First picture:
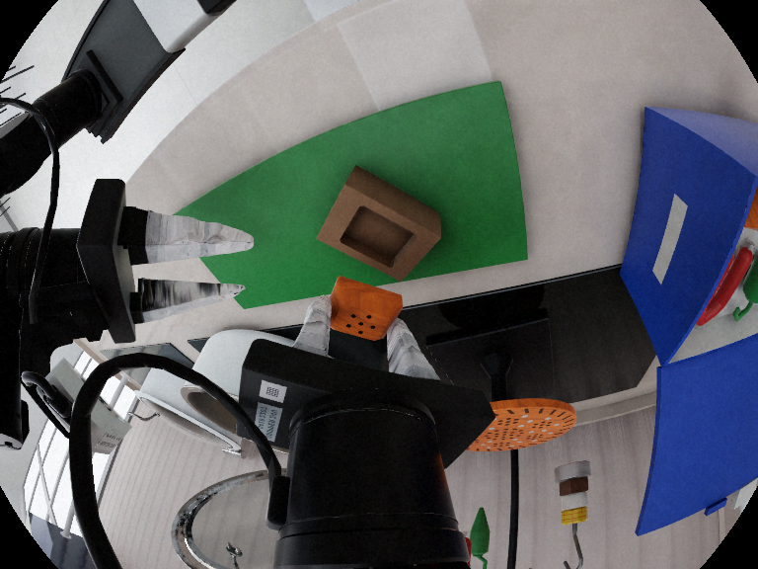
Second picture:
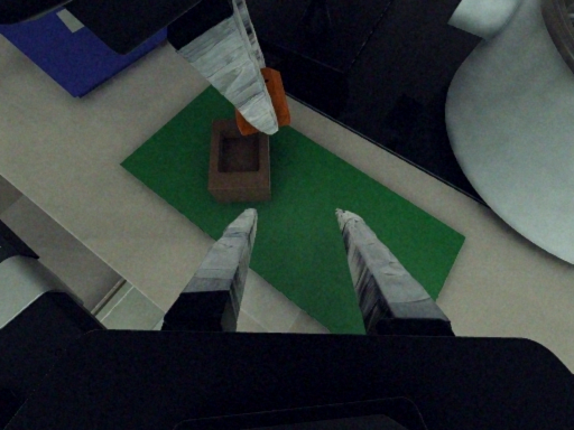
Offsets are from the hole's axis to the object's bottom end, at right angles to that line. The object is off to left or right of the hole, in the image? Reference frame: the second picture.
Right
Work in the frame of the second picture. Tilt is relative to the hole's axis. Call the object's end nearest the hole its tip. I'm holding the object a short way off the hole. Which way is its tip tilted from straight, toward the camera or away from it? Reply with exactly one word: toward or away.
toward
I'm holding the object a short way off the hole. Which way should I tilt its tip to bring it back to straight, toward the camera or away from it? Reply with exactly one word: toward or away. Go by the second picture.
away
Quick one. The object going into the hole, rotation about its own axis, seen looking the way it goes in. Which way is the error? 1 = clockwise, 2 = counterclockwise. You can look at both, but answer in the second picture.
2
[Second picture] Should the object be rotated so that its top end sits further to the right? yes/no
yes
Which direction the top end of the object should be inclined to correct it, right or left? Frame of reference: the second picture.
It should be inclined to the right.
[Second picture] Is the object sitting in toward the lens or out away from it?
out
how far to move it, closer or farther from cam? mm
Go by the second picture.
closer, 4.0 mm
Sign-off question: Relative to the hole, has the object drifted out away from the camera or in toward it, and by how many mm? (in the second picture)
Out away from the camera, 4.0 mm
